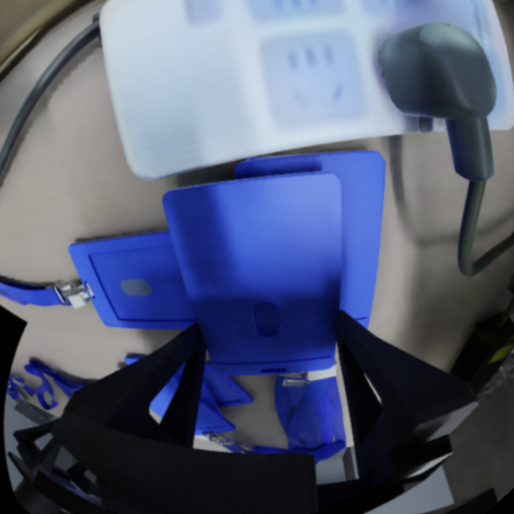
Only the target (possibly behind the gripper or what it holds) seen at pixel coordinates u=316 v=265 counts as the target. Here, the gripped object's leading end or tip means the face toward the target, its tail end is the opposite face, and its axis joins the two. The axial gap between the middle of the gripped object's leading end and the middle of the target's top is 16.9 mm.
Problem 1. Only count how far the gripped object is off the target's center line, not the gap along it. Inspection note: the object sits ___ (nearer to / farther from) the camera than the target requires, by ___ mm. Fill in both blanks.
Farther from, 3 mm

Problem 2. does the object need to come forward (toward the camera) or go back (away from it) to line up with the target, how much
forward, 3 mm

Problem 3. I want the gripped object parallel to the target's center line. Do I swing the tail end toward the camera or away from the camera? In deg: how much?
1° away

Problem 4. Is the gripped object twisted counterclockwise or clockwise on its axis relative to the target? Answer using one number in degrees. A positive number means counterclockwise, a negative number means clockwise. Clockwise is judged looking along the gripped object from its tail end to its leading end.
0

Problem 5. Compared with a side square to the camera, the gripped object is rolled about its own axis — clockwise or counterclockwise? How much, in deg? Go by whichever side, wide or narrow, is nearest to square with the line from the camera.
8° counterclockwise

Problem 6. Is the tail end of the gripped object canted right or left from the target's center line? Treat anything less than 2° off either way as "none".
none

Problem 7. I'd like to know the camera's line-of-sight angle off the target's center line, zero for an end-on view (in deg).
32

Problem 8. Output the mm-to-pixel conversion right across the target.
1.9

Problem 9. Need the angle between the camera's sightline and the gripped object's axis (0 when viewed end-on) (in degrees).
37

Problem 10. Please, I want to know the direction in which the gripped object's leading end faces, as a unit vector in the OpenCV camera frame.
[0.05, -0.37, 0.93]

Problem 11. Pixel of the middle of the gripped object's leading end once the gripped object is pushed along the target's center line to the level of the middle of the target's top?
(264, 278)

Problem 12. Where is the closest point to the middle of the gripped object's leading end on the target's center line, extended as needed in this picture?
(323, 284)
